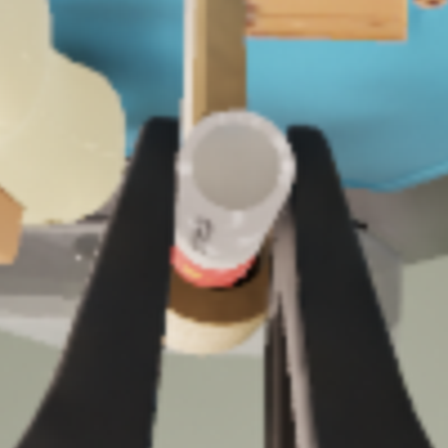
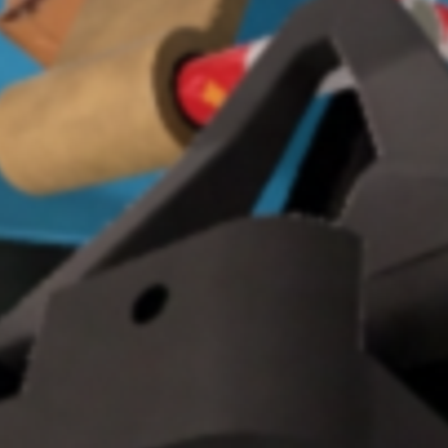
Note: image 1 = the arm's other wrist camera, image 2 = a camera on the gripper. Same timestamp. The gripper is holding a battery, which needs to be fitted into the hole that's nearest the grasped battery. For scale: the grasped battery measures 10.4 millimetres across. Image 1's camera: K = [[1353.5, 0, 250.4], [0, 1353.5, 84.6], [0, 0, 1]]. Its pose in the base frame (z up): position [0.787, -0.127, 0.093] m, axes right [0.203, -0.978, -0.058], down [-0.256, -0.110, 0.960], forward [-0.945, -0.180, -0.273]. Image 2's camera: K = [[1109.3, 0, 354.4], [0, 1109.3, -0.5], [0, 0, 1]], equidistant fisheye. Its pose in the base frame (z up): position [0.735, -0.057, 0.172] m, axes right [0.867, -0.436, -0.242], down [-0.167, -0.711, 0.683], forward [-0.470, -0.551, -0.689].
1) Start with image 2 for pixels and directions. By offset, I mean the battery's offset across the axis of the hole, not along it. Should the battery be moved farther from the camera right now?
Yes
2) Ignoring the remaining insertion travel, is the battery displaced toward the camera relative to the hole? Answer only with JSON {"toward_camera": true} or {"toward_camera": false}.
{"toward_camera": true}
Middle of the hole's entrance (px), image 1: (219, 234)
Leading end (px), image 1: (211, 245)
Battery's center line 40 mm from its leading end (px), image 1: (233, 175)
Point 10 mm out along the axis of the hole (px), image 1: (225, 220)
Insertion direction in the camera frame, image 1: [-0.08, 0.27, 0.96]
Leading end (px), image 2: (194, 94)
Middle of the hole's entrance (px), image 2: (199, 92)
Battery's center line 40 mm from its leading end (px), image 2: (402, 33)
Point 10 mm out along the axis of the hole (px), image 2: (246, 79)
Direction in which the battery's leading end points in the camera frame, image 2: [-0.81, 0.26, 0.53]
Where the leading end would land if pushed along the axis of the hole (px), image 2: (193, 95)
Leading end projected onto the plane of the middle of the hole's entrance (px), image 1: (211, 245)
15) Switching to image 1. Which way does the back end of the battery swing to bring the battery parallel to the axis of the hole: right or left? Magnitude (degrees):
0°
